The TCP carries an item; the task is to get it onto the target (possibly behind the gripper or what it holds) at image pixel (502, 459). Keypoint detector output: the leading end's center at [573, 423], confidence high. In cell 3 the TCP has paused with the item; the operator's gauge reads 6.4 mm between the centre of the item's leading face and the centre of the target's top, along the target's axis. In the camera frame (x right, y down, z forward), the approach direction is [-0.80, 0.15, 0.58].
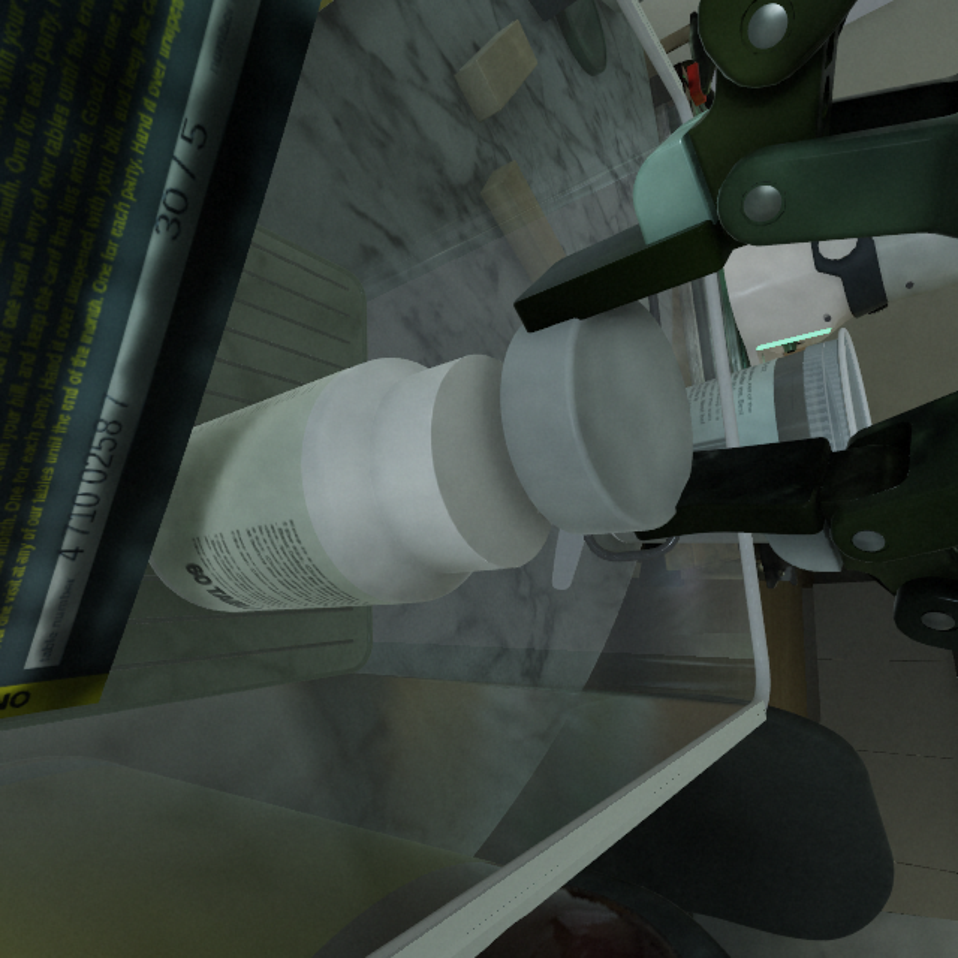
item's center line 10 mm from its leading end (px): [615, 413]
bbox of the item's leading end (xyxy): [498, 312, 630, 535]
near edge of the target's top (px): [435, 476]
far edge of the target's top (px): [553, 447]
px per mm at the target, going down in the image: 5.3
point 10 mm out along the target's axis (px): [548, 450]
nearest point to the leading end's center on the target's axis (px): [531, 453]
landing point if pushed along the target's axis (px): [547, 429]

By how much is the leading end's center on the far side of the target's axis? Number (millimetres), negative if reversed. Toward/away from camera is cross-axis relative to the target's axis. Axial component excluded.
20

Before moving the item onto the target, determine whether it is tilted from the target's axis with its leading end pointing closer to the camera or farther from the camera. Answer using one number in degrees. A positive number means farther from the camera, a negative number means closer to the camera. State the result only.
7

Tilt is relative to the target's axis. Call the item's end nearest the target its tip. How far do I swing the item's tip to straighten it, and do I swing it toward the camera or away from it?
7°, toward the camera

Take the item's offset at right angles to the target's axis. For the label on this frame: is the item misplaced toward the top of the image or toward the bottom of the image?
Top

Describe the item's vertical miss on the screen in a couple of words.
Too far up
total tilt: 7 degrees
